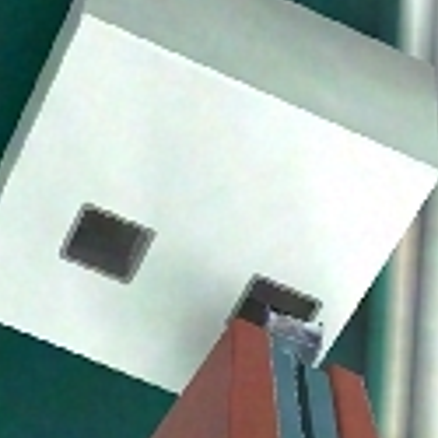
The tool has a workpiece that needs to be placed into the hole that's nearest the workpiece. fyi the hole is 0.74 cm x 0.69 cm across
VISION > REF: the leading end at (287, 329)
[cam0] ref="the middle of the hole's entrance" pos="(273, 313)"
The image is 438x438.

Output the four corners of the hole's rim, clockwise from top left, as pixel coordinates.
(257, 278), (317, 304), (290, 347), (231, 323)

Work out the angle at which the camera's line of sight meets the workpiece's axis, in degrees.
39.7 degrees

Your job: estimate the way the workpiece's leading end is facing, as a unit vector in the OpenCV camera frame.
[0.08, -0.62, 0.78]

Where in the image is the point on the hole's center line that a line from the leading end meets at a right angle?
(272, 331)

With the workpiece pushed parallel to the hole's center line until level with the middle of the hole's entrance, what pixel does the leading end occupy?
(288, 312)

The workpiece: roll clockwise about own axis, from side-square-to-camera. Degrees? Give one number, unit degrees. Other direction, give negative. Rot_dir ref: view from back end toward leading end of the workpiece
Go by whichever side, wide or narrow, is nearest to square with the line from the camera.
17.6

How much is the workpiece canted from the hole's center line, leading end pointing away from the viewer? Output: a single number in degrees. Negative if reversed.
-3.1

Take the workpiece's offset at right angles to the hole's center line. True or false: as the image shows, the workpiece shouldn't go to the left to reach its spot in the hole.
False

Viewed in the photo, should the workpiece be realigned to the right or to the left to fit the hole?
Left
